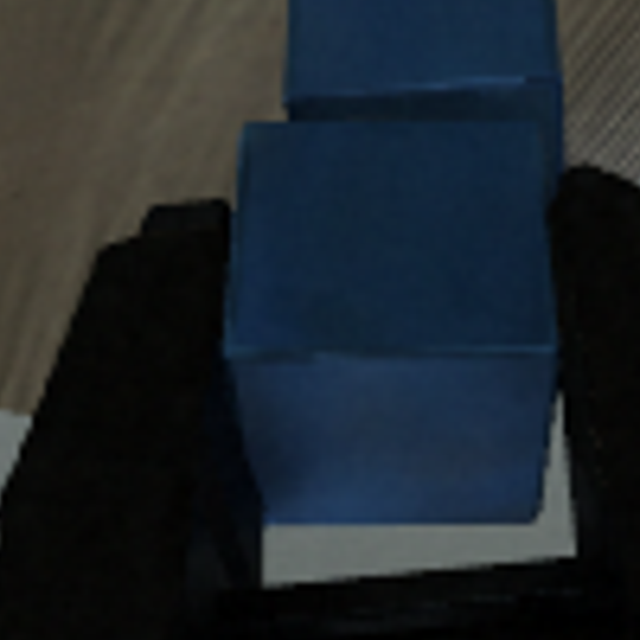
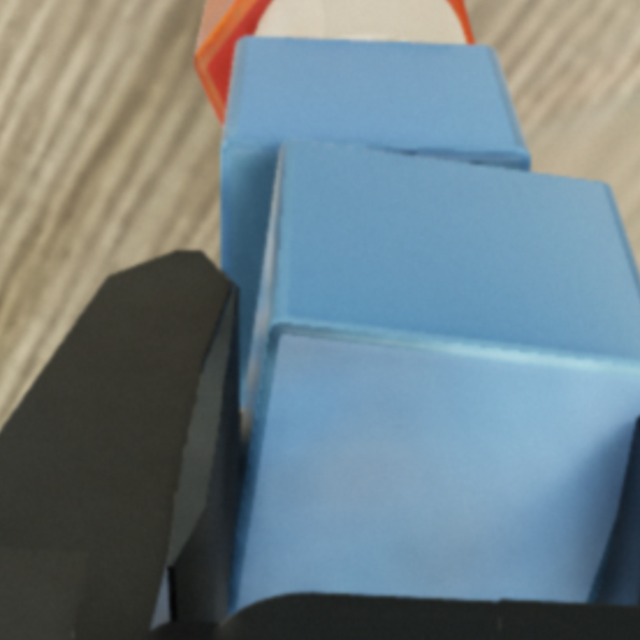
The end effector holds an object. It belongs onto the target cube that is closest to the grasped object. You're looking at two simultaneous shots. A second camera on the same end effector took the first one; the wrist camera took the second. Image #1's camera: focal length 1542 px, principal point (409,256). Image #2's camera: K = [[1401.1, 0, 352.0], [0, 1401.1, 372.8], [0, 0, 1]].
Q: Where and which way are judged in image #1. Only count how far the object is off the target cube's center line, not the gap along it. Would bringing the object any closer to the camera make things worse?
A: No
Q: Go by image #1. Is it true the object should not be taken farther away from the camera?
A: Yes
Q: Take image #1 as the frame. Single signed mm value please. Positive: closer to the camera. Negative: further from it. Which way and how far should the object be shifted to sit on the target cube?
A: 1.4
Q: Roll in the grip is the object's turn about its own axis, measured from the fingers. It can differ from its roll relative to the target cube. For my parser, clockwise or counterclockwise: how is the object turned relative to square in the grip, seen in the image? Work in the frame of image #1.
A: clockwise
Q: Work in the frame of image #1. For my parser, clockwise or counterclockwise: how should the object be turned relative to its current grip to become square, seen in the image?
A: counterclockwise
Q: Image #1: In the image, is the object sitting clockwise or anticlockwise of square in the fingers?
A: clockwise
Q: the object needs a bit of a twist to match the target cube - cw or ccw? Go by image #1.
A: ccw
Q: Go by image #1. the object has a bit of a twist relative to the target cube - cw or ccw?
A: cw
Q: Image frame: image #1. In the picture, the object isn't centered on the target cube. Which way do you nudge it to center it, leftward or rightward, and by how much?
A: Rightward, 4.5 mm
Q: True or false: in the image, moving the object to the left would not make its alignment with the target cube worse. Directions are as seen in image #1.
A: False
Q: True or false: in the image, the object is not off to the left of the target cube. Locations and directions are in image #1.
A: False
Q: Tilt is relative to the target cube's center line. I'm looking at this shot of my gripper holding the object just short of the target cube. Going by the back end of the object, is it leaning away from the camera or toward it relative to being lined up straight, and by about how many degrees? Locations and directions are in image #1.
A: Toward the camera, 3.8°
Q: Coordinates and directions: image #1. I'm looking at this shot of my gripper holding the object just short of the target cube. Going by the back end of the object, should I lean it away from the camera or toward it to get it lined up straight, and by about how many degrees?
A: Away from the camera, 3.8°
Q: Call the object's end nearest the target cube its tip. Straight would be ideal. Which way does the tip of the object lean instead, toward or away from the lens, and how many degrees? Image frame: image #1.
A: Away from the lens, 3.8°
